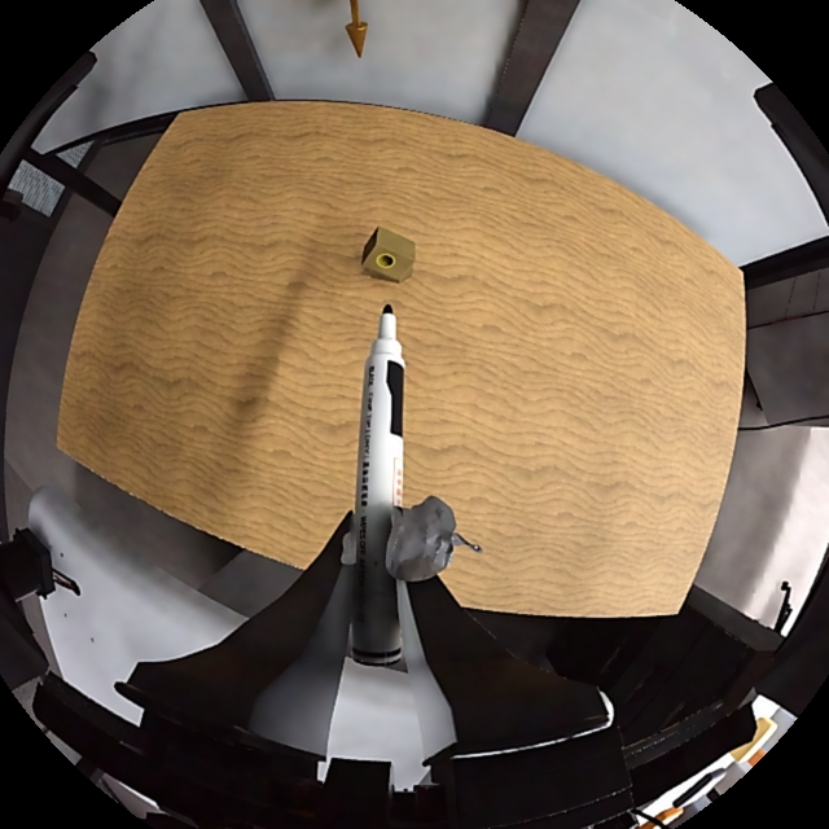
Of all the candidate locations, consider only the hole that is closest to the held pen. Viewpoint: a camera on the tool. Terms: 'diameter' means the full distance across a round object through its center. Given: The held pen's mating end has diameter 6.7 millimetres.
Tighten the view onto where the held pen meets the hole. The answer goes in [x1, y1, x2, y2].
[340, 180, 510, 350]
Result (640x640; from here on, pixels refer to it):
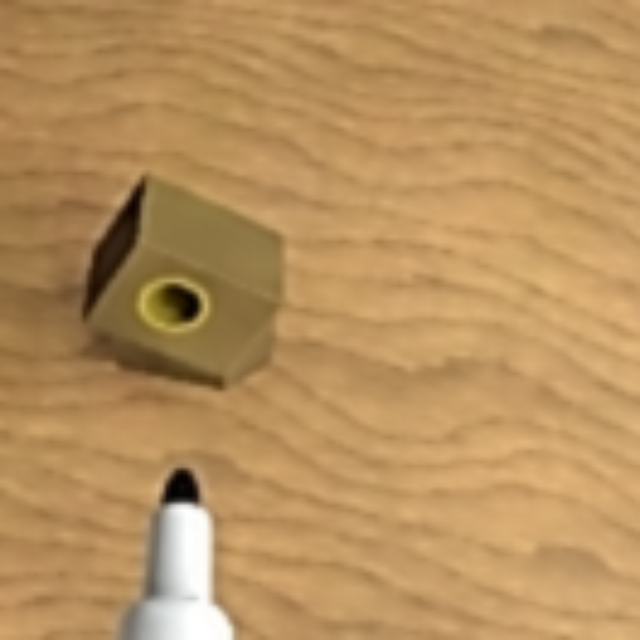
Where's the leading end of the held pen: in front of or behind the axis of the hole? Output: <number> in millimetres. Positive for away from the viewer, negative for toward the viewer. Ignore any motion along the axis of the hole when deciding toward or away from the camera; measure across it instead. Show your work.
Leading end at (183, 470), hole at (173, 305)
Gap along the axis ≈ 31.2 mm
Pushed straight in, it lands at (195, 285)
Its miss has a component of 21.3 px toward the viewer
Scale that way ≈ 5.81 px/mm
Offset = 21.3 / 5.81 = 3.7 mm
=> -3.7
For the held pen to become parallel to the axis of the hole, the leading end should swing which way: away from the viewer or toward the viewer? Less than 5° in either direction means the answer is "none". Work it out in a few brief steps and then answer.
If it were straight, the held pen would be seen about 49° from end-on
It's seen about 50° from end-on
Its tail end leans 50 - 49 = 1° away from the viewer, so its leading end points toward the viewer
=> none
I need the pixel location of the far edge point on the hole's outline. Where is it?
(171, 326)
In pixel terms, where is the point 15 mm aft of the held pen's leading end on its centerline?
(176, 581)
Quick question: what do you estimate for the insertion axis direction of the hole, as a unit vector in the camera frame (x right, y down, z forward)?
[0.00, -0.93, 0.38]
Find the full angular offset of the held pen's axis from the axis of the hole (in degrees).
0°
